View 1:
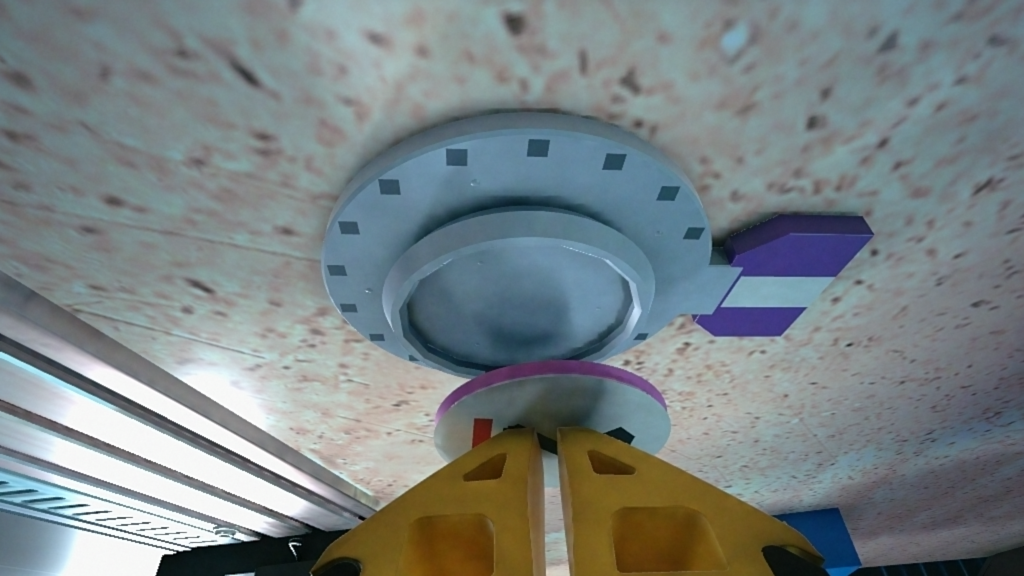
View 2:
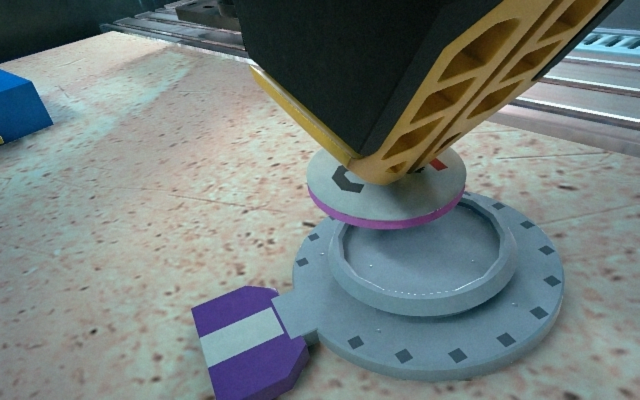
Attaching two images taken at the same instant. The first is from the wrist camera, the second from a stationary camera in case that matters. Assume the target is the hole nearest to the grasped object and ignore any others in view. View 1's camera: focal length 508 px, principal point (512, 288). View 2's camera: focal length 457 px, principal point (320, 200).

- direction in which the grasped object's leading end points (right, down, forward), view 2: [0.08, 0.79, 0.61]
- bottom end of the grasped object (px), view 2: (384, 178)
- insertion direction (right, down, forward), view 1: [-0.05, -0.79, 0.61]
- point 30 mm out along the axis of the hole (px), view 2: (413, 134)
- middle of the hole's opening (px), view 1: (520, 324)
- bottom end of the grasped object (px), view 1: (550, 424)
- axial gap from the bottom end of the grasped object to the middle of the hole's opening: 16.3 mm
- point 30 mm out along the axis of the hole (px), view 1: (532, 495)
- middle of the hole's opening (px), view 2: (418, 235)
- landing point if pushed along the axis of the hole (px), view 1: (542, 344)
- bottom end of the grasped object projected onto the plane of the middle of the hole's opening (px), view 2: (389, 228)
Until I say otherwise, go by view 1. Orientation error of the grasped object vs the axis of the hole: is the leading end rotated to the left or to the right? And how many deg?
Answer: right, 1°
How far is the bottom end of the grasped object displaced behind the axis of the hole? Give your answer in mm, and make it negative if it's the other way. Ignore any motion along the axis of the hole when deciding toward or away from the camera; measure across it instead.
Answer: 7.7
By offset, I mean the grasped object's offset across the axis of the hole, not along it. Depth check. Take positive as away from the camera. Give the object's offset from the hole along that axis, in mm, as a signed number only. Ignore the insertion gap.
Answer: +7.7
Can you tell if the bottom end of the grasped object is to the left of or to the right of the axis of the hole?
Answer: right
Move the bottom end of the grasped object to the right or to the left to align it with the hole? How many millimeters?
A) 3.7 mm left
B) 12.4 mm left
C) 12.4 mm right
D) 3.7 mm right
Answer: A
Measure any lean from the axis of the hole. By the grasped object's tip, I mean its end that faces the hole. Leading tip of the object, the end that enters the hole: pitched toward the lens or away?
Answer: Away
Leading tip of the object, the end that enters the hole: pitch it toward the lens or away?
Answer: Toward the lens
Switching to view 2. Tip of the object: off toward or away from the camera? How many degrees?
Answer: Away, 4°
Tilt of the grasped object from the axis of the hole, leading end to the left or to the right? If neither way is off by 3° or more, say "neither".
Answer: left
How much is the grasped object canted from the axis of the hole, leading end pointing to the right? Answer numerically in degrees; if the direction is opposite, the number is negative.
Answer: -5
